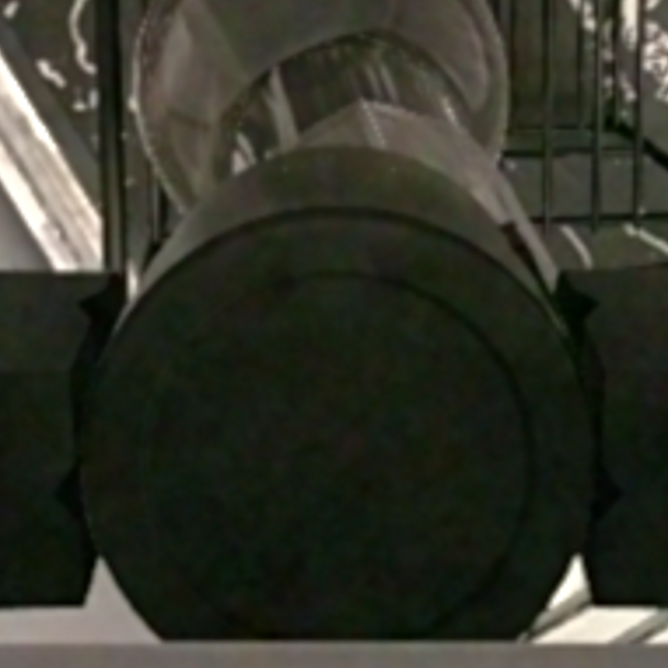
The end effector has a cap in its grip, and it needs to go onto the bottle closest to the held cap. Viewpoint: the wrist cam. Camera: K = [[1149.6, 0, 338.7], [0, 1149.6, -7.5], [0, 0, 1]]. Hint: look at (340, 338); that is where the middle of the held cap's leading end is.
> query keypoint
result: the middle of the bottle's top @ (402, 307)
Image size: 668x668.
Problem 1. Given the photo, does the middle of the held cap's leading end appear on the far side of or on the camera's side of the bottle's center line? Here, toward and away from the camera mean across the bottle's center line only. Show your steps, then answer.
Leading end at (340, 338), bottle at (402, 307)
Gap along the axis ≈ 6.2 mm
Pushed straight on, it lands at (333, 309)
Its miss has a component of 18.5 px towards the camera
Scale that way ≈ 10.58 px/mm
Offset = 18.5 / 10.58 = 1.7 mm
So: Camera's side

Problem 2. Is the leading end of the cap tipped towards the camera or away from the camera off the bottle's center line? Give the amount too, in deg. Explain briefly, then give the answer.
If it were straight, the cap would be seen about 25° from end-on
It's seen about 20° from end-on
Its back end leans 25 - 20 = 5° towards the camera, so its leading end points away from the camera
So: Away, 5 deg
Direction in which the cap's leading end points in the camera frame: [0.01, -0.05, 1.00]
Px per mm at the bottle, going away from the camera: 10.5
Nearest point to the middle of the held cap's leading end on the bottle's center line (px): (413, 336)
